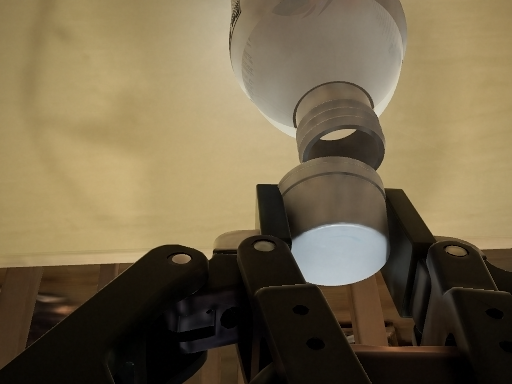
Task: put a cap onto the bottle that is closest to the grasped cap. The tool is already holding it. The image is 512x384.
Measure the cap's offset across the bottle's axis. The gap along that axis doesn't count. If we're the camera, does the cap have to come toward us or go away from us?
toward us
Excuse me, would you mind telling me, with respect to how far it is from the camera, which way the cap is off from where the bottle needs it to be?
Too far from the camera
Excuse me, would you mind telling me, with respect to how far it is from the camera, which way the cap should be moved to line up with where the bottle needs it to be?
Nearer the camera
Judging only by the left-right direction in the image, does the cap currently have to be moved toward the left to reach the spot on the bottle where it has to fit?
No
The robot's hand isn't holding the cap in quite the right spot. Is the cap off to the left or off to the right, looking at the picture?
It's off to the left.
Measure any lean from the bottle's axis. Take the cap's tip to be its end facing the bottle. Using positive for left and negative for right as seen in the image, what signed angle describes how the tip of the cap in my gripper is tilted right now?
-3°
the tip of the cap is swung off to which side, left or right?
right
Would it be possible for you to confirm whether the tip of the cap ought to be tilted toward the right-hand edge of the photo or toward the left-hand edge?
It ought to be tilted toward the left-hand edge.
